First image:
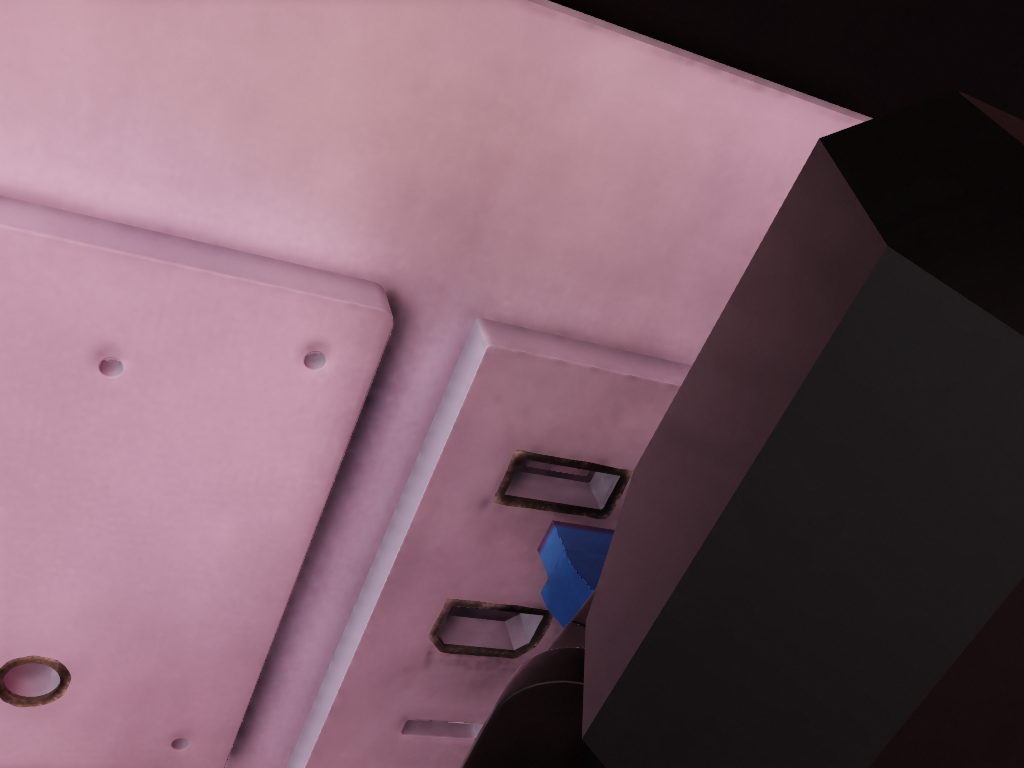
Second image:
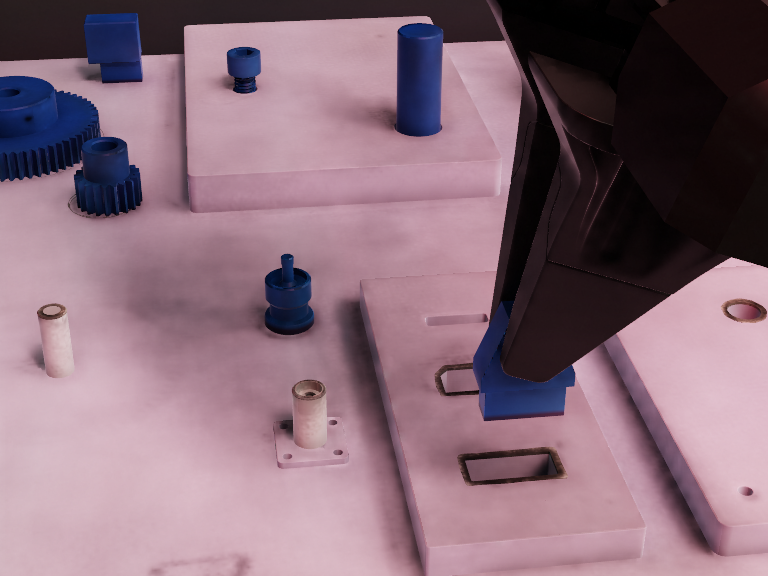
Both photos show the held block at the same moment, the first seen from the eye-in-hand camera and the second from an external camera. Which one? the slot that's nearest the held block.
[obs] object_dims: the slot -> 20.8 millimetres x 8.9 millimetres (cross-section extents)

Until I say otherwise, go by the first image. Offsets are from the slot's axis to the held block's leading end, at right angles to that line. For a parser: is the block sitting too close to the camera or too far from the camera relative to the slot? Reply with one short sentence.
It is too close to the camera.
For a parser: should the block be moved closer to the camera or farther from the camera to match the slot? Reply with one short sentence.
It should be moved farther from the camera.
